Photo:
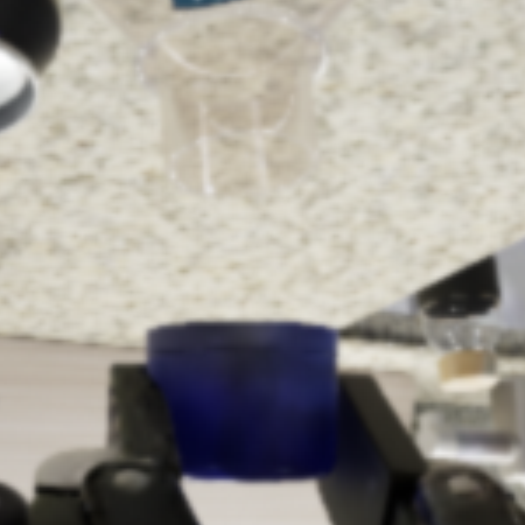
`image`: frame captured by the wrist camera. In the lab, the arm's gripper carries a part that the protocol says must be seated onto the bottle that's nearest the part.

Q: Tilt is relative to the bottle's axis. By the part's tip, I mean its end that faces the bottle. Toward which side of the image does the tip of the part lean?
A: Right
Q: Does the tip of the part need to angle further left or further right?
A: Further left
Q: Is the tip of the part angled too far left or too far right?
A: Too far right
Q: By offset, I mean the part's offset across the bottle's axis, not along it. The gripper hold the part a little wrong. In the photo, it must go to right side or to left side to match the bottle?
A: Right side
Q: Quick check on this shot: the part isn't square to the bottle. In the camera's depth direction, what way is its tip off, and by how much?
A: Toward the camera, 10°
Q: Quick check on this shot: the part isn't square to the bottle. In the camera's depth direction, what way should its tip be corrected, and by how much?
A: Away from the camera, 10°
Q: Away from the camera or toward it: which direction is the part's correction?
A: Toward the camera.
